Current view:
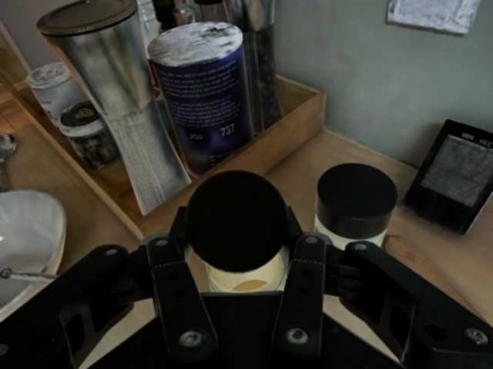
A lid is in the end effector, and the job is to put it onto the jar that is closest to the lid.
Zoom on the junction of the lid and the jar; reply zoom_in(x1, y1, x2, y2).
zoom_in(160, 160, 360, 360)
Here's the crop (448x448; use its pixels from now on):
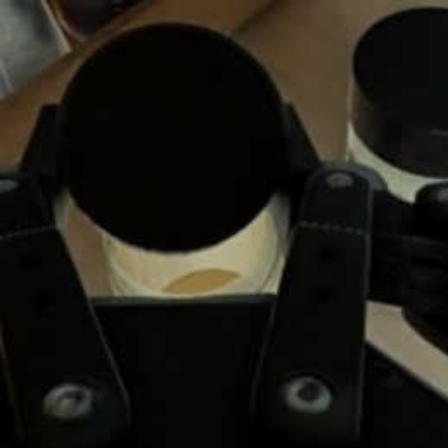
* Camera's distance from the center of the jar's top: 19.1 cm
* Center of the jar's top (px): (187, 218)
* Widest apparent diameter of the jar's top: 175 px
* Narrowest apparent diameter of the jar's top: 152 px
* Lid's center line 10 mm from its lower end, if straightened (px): (165, 113)

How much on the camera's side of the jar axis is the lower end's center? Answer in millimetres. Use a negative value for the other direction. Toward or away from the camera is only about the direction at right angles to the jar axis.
-0.2
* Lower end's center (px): (171, 141)

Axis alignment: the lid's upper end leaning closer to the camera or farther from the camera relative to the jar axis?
Closer

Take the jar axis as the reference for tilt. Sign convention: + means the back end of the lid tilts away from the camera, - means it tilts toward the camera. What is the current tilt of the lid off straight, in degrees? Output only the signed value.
-28
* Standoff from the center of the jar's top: 33.3 mm
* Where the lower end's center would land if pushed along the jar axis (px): (187, 218)

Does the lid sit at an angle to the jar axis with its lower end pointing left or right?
Left

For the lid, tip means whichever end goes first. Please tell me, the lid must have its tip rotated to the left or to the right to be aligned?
To the right.
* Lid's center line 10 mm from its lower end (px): (173, 132)
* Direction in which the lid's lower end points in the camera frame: [-0.08, 0.30, 0.95]
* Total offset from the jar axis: 0.2 mm
